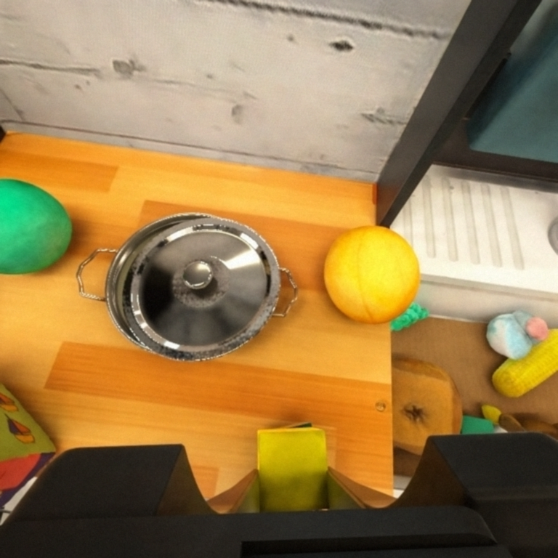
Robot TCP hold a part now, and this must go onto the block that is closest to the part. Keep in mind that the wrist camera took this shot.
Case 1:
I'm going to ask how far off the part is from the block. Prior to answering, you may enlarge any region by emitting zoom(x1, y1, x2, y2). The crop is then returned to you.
zoom(210, 400, 340, 530)
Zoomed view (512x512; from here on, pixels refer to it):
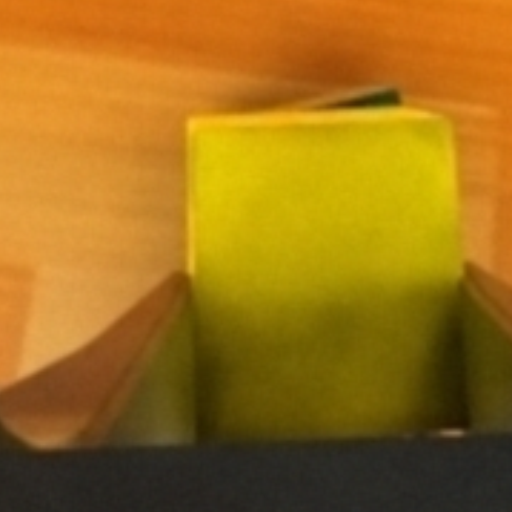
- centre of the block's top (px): [321, 229]
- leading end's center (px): [303, 238]
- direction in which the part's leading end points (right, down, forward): [-0.08, 0.39, 0.92]
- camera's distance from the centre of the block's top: 19.1 cm
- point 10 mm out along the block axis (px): [329, 239]
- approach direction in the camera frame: [-0.07, 0.40, 0.92]
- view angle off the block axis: 8.5°
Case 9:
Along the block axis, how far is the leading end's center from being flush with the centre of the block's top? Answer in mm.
Hard to tell when looking along the axis: roughly 0 to 10 mm. A side view would settle it.
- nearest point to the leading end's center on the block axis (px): [326, 235]
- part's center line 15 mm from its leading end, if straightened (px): [314, 255]
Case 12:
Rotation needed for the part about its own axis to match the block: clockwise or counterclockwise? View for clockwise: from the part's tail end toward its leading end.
counterclockwise
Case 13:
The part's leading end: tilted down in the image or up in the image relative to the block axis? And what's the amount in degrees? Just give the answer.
0.5° up
